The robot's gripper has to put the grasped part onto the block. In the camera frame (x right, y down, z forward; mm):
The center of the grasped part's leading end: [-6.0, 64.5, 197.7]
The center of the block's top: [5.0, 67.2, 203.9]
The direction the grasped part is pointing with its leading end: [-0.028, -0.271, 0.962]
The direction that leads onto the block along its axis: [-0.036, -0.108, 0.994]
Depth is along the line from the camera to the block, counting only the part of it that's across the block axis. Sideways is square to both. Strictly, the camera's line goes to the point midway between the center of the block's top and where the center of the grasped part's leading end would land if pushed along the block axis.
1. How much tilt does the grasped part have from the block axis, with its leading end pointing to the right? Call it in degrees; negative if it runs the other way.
1
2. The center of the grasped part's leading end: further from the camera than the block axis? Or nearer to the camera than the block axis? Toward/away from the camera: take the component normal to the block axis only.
nearer
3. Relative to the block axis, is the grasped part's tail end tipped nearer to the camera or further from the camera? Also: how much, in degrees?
further, 9°
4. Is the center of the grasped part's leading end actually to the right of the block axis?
no
